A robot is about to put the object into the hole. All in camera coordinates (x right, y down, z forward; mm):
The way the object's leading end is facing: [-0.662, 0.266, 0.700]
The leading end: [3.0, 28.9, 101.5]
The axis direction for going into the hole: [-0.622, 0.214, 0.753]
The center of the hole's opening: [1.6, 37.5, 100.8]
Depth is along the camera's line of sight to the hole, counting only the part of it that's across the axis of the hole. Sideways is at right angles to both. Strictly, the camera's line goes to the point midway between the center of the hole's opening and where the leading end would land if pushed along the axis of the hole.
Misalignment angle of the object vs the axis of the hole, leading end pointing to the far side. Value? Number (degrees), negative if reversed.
-3
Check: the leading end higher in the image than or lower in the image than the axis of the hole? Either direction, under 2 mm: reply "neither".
higher
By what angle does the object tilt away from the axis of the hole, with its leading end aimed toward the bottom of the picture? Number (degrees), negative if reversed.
4
